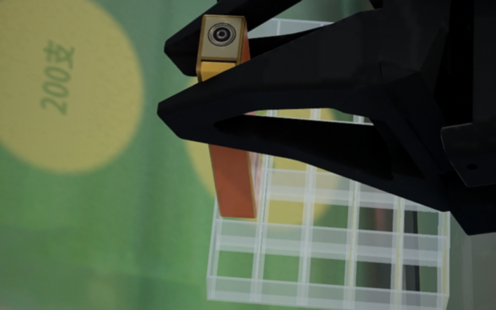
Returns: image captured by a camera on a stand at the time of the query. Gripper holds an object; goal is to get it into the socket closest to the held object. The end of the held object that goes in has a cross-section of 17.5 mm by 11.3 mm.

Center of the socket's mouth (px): [240, 193]
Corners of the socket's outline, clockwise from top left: [221, 167], [264, 170], [260, 221], [216, 218]
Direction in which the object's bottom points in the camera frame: [0.06, 0.49, 0.87]
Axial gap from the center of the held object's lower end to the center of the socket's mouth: 1 mm
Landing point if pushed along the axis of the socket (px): [240, 195]
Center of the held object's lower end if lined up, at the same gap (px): [240, 191]
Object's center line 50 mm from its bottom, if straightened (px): [242, 94]

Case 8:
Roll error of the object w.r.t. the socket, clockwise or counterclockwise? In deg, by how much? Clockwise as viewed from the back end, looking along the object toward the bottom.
Clockwise, 2°

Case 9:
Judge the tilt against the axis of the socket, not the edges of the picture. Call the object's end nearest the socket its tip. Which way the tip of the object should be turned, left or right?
It should be turned to the left.

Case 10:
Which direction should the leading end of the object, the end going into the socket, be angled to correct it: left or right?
left

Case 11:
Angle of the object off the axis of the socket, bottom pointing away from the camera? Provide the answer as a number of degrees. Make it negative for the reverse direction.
4

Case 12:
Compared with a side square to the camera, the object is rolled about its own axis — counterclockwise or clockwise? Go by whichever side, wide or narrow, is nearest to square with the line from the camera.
Clockwise
